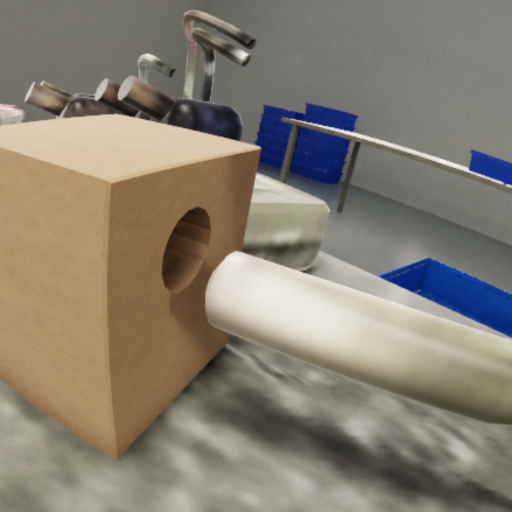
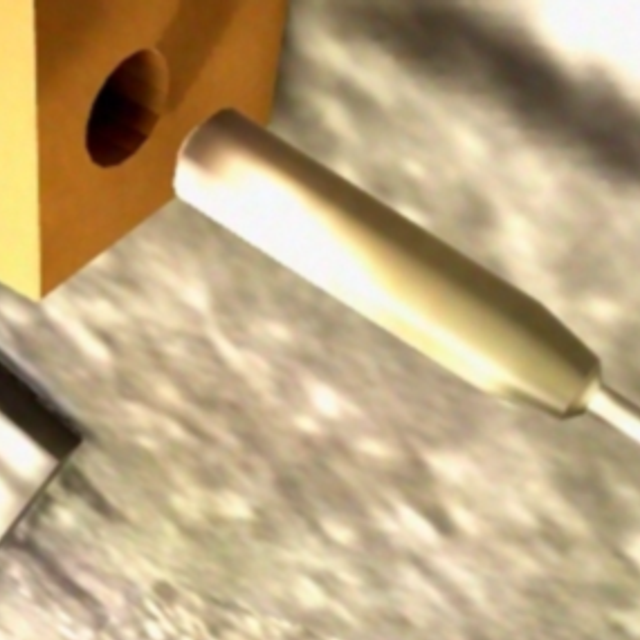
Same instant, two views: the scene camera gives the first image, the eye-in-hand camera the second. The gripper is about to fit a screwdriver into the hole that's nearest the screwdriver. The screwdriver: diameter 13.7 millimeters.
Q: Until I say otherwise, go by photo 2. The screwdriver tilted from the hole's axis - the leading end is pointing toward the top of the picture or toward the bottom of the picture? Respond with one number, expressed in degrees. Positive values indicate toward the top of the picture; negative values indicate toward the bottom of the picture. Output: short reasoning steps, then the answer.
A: Leading end at (196, 146)
50 mm back along its center line: (511, 347)
If it were straight, that would be at (523, 326)
The difference has a component of 24.0 px toward the bottom of the picture
At about 7.71 px/mm, that's 24.0 / 7.71 = 3.1 mm
Its rear end leans asin(3.1 / 50) = 4° that way, so its leading end points toward the top of the picture
Answer: 4
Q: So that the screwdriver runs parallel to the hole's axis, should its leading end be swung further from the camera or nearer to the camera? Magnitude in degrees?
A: 0°
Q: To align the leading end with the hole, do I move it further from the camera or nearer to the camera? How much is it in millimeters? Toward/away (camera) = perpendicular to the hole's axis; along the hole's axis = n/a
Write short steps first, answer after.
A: Photo 2: leading end at (196, 146), hole at (128, 109)
Photo 1: leading end at (217, 285), hole at (187, 250)
Let g be the gap along the axis, d the offset away from photo 2's camera, and s the offset downward in photo 2
s ≈ 0.0 mm
In photo 2 it looks 9.4 mm out along the axis: 0.88 g + 0.47 d = 9.4
In photo 1 it looks 4.0 mm across the axis (down is positive): 0.96 d - 0.26 s = 4.0
Solving: g = 8.5 mm, d = 4.2 mm
Answer: nearer, 4.2 mm
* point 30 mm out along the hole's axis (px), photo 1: (341, 305)
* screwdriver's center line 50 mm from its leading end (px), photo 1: (497, 381)
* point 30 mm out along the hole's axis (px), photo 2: (326, 218)
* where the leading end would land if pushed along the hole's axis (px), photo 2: (142, 116)
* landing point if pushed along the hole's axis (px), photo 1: (178, 270)
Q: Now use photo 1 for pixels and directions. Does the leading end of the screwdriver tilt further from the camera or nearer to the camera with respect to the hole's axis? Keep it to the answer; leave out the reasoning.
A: further
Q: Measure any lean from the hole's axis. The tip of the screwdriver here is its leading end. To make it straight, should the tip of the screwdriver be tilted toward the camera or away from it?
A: The tip should be tilted 4° toward the camera.
